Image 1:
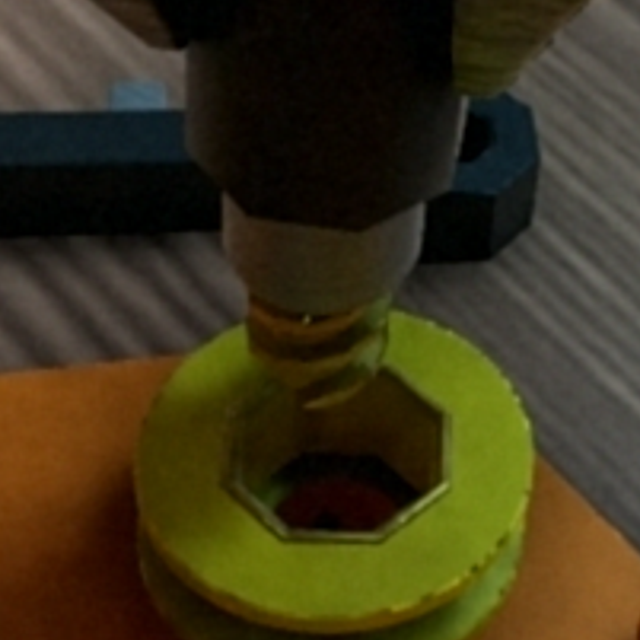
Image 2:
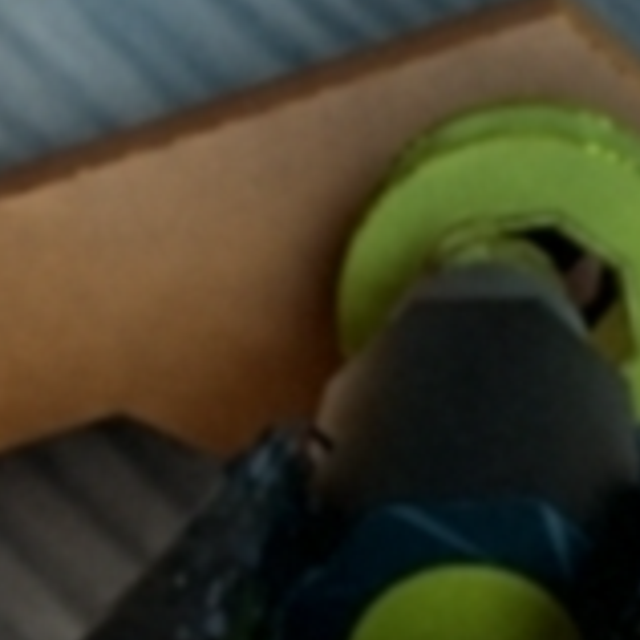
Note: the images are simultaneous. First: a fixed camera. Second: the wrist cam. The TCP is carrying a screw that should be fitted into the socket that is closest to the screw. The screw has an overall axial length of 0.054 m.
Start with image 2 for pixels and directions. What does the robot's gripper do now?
Shift the screw 3.6 mm right and 5.5 mm farther from the camera. Then guide it straight in.
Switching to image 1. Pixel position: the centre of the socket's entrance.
(338, 446)
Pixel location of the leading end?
(315, 360)
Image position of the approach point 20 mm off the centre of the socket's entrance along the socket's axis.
(345, 292)
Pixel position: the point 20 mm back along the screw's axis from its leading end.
(324, 202)
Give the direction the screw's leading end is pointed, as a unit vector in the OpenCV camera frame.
[-0.17, 0.74, 0.65]
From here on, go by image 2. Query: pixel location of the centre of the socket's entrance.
(528, 323)
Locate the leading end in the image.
(489, 279)
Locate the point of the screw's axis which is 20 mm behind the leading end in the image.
(483, 387)
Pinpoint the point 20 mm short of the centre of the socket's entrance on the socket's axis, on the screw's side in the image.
(525, 433)
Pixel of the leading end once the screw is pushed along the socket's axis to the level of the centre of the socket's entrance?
(491, 261)
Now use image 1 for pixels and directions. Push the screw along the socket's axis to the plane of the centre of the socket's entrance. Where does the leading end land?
(314, 390)
